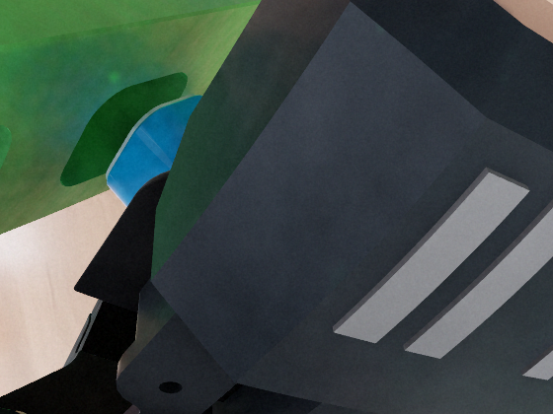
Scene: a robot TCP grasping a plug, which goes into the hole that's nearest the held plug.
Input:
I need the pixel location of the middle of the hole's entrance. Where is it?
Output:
(125, 130)
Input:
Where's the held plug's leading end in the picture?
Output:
(150, 134)
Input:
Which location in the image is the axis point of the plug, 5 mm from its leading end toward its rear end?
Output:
(162, 147)
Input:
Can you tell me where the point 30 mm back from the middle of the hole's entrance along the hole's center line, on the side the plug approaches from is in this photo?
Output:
(205, 213)
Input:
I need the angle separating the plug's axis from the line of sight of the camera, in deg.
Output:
71
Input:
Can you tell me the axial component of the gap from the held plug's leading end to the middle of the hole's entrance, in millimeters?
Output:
1.3
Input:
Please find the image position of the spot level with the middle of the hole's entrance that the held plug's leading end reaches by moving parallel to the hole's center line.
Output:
(147, 131)
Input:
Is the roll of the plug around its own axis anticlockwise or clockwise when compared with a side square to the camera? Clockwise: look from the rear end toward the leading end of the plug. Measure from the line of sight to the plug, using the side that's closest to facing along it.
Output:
Anticlockwise
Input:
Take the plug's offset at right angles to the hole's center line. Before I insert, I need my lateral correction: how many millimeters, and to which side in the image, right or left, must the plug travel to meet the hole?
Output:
3.8 mm, left
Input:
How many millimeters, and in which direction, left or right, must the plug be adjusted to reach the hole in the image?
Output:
3.8 mm, left
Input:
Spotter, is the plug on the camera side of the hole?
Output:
No
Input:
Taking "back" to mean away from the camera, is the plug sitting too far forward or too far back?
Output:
too far back
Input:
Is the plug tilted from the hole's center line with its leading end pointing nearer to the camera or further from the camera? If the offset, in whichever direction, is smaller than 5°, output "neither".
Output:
neither
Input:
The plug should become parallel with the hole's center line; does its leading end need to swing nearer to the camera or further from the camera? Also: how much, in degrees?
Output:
1° further
